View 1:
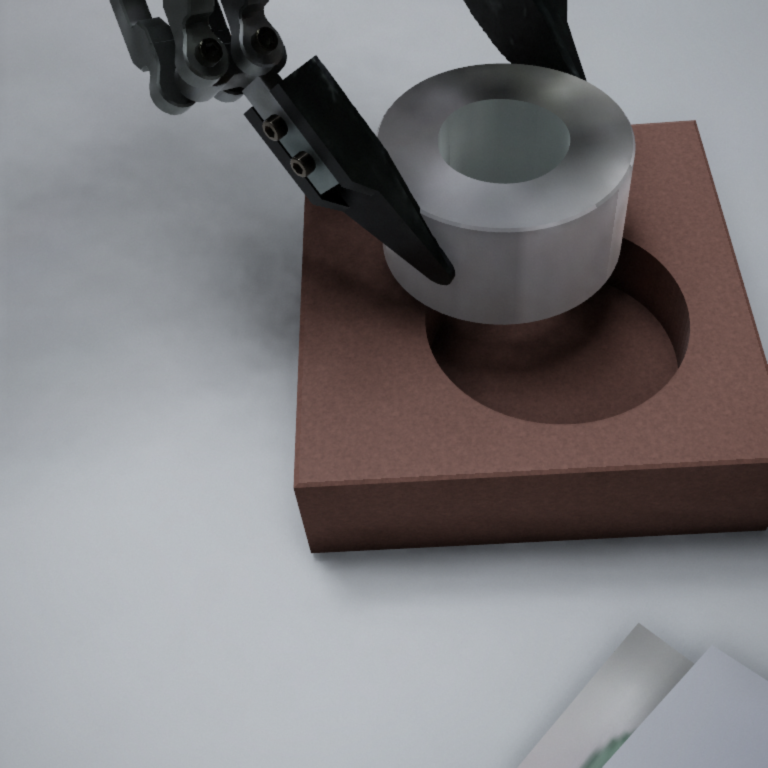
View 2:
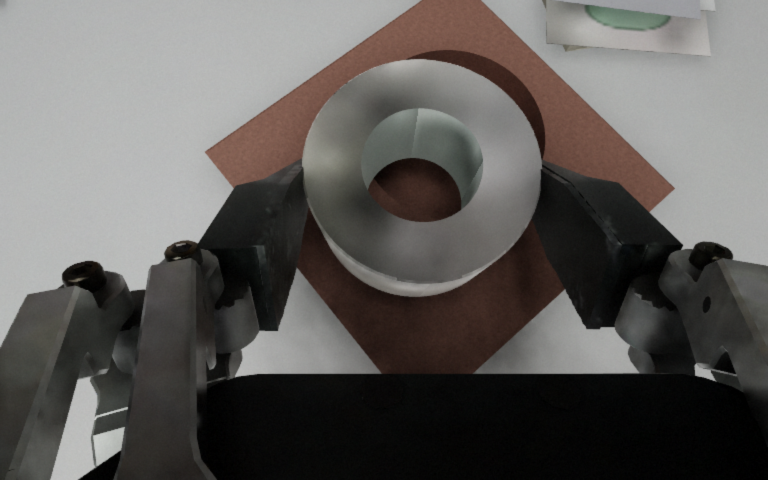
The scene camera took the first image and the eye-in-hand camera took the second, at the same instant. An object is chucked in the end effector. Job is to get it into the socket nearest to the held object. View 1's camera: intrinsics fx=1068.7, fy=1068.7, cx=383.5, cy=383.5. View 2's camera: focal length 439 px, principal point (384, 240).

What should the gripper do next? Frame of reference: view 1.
Move the object 15 mm right and 26 mm toward the camera. Then push it straight in.
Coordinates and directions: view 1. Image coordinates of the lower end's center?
(500, 236)
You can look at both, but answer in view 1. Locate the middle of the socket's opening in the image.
(556, 316)
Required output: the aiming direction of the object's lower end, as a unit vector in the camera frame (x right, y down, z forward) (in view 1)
[0.07, 0.61, 0.79]
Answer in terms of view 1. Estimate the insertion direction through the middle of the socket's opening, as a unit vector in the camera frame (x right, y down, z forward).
[0.07, 0.60, 0.80]
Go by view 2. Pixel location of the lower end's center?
(413, 202)
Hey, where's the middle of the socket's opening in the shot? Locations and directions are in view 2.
(452, 131)
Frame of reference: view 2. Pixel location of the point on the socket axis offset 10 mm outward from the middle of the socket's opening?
(457, 116)
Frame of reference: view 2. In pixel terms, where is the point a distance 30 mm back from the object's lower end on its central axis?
(421, 167)
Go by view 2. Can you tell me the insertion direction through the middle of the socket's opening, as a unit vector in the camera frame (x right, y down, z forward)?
[-0.02, 0.24, 0.97]
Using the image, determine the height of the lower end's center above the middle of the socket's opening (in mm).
1 mm
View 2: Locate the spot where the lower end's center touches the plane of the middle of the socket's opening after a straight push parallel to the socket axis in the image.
(413, 203)
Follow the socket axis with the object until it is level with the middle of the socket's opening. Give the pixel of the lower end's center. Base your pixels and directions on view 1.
(500, 239)
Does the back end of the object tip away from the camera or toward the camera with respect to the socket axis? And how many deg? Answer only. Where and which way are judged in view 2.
Toward, 1°
